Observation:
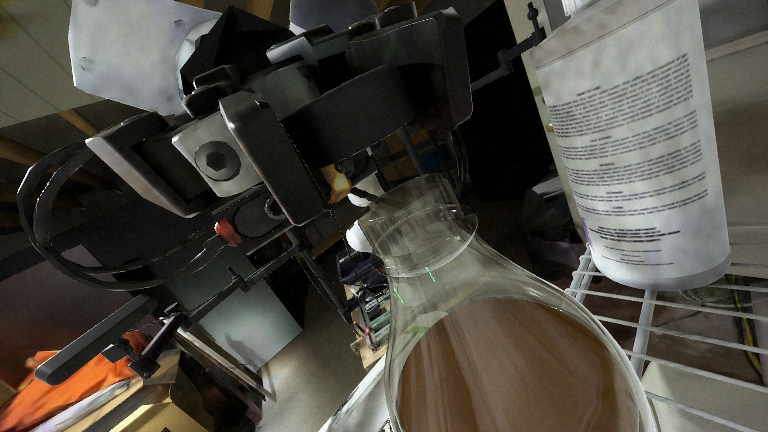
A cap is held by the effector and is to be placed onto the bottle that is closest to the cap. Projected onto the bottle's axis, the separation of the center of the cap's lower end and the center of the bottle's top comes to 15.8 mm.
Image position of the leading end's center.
(358, 140)
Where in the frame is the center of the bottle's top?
(398, 195)
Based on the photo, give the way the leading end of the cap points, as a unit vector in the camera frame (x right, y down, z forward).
[0.42, 0.81, 0.42]
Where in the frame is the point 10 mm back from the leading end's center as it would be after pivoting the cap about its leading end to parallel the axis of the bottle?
(337, 101)
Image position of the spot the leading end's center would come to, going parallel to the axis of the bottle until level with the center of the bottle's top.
(388, 196)
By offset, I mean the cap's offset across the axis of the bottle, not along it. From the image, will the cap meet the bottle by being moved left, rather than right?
No
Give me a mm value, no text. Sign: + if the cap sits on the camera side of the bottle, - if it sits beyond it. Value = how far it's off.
-4.4
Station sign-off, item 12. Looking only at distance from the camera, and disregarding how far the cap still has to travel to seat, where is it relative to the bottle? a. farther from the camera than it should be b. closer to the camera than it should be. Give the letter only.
a
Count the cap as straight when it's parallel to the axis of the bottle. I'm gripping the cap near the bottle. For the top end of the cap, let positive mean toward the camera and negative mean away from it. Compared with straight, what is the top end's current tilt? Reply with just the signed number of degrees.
8.4
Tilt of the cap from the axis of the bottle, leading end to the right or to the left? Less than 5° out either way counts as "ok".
ok
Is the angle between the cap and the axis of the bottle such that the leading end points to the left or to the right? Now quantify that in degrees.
1.9° left
